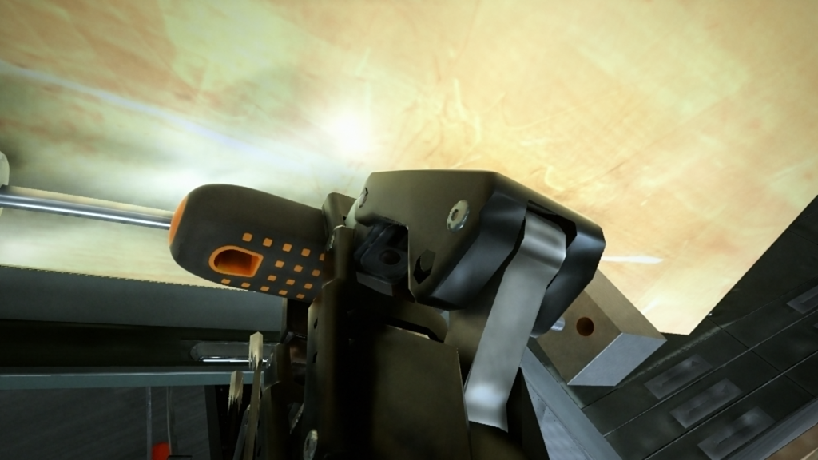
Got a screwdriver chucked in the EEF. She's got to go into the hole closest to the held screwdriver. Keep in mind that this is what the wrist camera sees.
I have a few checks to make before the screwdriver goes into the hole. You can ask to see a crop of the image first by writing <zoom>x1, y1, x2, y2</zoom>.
<zoom>530, 280, 630, 380</zoom>
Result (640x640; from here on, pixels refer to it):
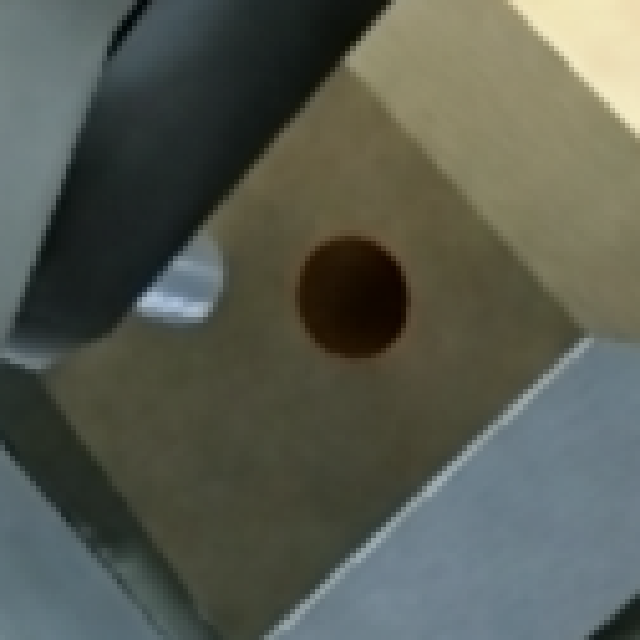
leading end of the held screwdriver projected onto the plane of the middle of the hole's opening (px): (328, 298)
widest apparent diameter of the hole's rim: 124 px
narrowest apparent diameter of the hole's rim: 110 px
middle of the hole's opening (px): (352, 297)
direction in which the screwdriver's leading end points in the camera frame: [0.82, 0.28, 0.49]
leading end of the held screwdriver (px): (187, 275)

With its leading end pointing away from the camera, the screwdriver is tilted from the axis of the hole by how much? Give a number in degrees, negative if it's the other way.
-6

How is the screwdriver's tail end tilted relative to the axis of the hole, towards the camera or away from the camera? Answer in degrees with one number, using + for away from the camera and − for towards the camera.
+6

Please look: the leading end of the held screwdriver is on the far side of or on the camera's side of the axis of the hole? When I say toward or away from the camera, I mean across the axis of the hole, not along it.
far side

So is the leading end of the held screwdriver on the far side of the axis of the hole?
yes
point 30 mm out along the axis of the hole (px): (142, 263)
